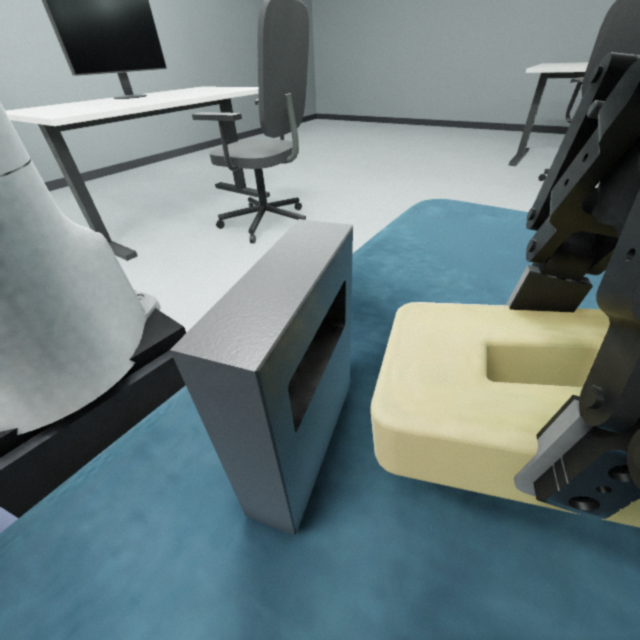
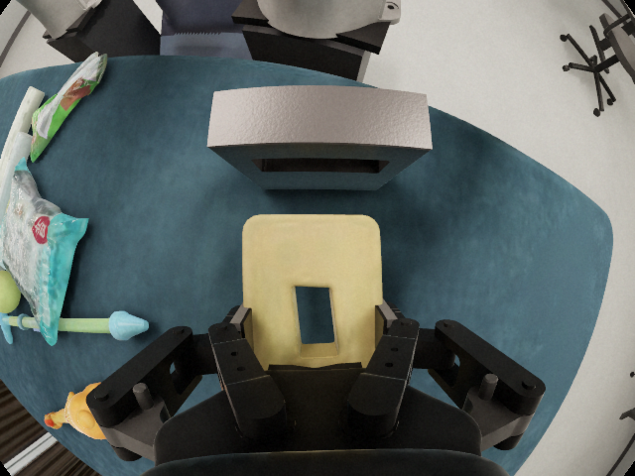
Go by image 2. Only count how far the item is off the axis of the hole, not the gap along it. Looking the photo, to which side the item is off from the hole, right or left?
Left

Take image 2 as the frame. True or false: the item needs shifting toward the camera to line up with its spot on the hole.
True

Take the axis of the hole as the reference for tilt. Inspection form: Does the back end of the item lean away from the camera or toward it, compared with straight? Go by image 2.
The back end leans 7.1° toward the camera.

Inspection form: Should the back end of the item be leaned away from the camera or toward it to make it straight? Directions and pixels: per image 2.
The back end should be leaned 7.1° away from the camera.
